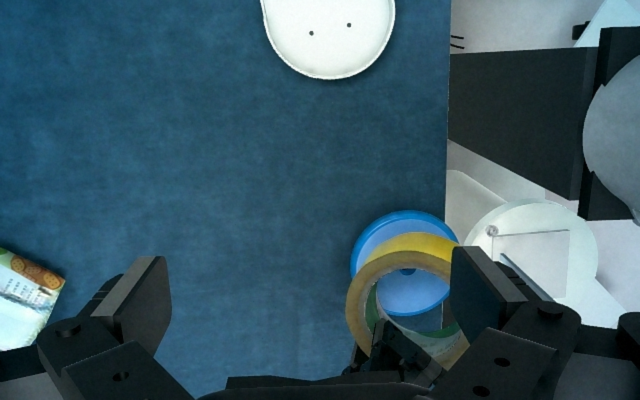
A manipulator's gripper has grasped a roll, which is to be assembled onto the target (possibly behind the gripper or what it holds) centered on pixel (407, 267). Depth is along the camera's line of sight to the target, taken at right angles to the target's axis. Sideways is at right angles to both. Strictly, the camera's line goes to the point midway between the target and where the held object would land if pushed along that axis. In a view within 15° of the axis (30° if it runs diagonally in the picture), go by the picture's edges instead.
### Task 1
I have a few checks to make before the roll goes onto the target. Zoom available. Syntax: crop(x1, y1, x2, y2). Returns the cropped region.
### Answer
crop(280, 150, 490, 360)
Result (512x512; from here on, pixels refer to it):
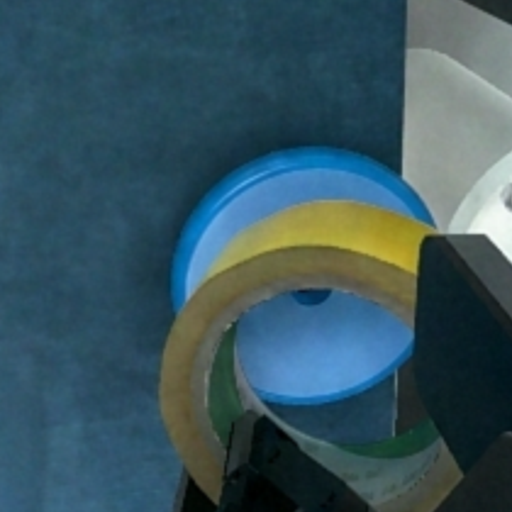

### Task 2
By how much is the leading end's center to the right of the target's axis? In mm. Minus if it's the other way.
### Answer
-0.4

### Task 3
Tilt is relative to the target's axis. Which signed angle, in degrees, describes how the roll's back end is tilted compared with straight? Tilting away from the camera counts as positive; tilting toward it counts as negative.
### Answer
-13°

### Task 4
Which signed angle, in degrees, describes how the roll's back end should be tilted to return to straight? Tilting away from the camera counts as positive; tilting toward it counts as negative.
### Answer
+13°

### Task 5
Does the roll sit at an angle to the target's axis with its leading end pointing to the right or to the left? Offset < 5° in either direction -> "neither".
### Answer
Right

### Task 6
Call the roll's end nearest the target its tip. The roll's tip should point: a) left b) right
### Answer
a

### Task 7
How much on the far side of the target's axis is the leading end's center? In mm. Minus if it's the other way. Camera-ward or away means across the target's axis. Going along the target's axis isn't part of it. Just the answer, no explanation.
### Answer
0.2
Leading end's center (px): [342, 345]
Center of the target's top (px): [311, 285]
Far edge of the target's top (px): [367, 388]
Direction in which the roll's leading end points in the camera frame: [0.33, -0.21, 0.92]
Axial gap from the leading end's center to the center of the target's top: 50.6 mm
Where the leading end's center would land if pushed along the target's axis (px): [310, 286]
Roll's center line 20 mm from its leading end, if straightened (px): [357, 372]
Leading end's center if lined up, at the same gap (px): [343, 344]
